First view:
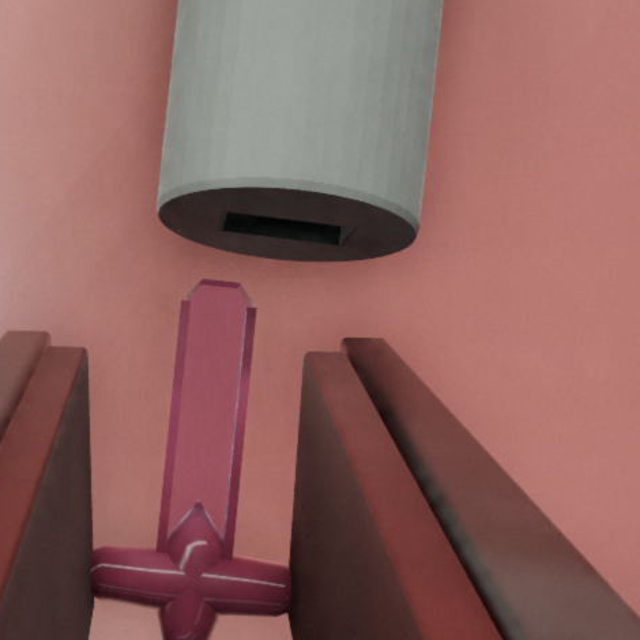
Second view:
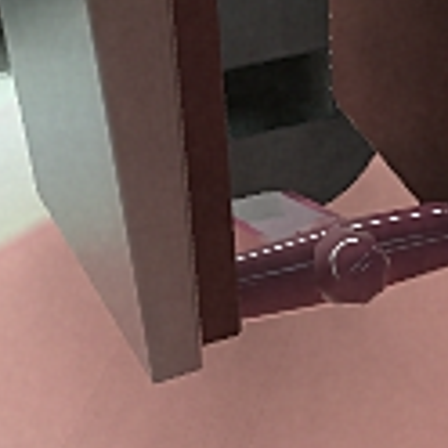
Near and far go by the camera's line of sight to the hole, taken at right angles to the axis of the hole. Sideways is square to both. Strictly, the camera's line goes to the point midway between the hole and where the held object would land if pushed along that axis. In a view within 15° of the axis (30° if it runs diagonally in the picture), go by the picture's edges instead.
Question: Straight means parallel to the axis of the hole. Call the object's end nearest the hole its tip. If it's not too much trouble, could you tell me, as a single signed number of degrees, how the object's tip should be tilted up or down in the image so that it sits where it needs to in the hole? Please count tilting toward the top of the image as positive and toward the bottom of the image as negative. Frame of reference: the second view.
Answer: +1.9°
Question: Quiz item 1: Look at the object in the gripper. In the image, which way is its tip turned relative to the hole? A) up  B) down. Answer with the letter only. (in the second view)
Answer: B
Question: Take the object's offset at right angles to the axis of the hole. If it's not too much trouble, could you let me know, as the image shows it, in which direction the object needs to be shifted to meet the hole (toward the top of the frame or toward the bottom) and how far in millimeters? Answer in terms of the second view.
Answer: Toward the top of the frame, 8.5 mm
